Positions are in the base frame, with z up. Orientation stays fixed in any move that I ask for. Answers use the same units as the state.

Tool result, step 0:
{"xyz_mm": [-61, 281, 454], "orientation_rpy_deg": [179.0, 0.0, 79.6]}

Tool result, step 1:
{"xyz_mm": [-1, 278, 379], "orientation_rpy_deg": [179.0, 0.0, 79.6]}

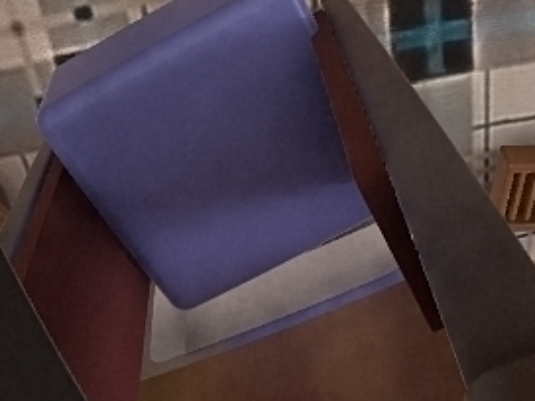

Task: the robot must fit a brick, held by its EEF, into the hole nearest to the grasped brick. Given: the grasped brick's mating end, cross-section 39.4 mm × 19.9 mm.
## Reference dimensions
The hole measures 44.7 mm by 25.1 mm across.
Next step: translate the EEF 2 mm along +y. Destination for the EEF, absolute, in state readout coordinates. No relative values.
[-1, 280, 379]
